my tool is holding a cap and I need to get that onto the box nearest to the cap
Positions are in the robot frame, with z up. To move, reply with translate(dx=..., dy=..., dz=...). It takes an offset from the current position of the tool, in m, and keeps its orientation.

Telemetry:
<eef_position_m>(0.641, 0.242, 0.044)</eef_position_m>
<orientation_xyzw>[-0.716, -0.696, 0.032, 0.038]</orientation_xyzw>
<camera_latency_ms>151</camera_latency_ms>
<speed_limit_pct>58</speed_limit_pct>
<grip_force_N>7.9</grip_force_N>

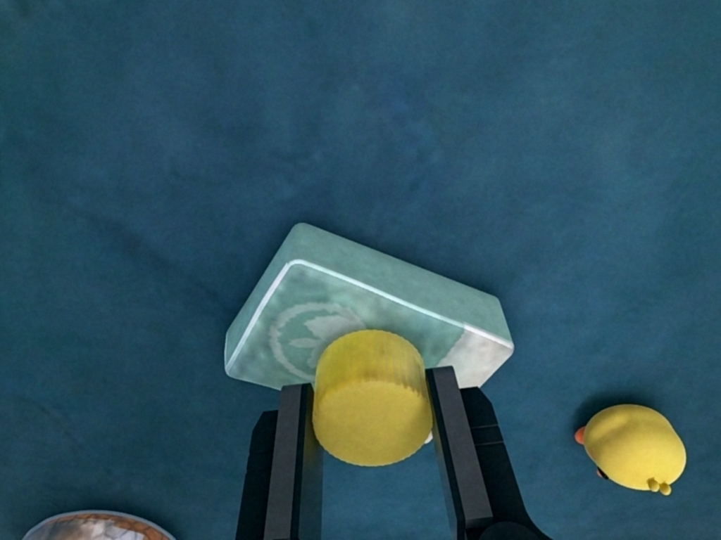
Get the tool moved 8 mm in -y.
translate(dx=0.000, dy=-0.008, dz=0.000)

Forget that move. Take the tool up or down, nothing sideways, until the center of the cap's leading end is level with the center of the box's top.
translate(dx=0.000, dy=0.000, dz=-0.006)
